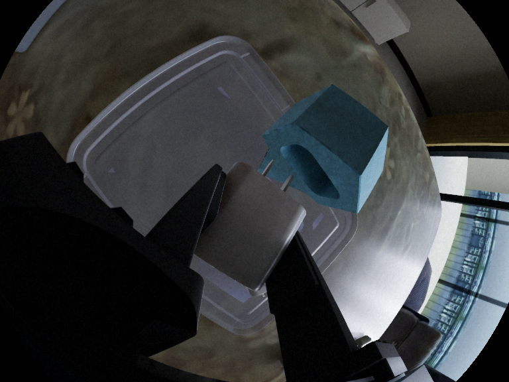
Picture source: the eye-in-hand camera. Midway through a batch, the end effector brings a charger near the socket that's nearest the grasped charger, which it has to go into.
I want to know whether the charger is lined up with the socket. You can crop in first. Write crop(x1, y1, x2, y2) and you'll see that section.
crop(120, 70, 410, 360)
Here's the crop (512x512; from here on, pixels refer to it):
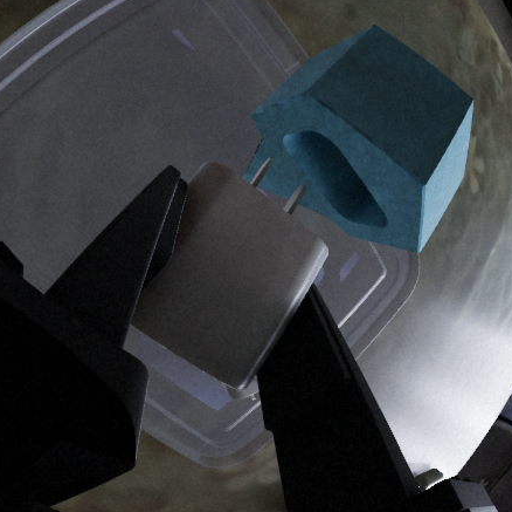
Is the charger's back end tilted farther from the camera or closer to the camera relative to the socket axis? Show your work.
If it were straight, the charger would be seen about 69° from end-on
It's seen about 62° from end-on
Its back end leans 69 - 62 = 7° closer to the camera, so its leading end points farther from the camera
Answer: Closer
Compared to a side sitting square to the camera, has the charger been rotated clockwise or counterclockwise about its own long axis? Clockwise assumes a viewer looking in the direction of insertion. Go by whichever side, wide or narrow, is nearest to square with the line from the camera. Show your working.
Across its leading end, its midline runs from (268, 158) to (305, 187)
Square to the camera, that would run from (267, 159) to (306, 185)
So it's rolled about 11° clockwise
Answer: Clockwise
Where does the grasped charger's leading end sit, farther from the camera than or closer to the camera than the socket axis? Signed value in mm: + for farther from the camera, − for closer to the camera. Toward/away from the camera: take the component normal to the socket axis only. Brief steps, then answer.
Leading end at (287, 172), socket at (335, 182)
Gap along the axis ≈ 12.8 mm
Pushed straight in, it lands at (312, 144)
Its miss has a component of 13.9 px closer to the camera
Scale that way ≈ 1.33 px/mm
Offset = 13.9 / 1.33 = 10.5 mm
Answer: -10.5
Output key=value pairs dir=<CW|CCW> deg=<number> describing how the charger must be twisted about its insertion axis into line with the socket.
dir=CW deg=13
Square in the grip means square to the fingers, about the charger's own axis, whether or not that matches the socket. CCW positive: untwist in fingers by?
-10°
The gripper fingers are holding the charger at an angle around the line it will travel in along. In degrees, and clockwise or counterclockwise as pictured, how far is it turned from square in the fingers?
10 degrees, counterclockwise
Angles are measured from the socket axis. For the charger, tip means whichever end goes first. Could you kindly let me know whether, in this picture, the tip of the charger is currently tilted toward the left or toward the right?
The tip is tilted toward the left.
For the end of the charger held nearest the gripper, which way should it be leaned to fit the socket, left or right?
left
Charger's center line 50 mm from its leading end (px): (190, 318)
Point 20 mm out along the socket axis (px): (298, 225)
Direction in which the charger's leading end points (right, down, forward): [0.54, -0.79, 0.30]
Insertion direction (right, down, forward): [0.66, -0.73, 0.17]
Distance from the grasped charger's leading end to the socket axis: 17.1 mm
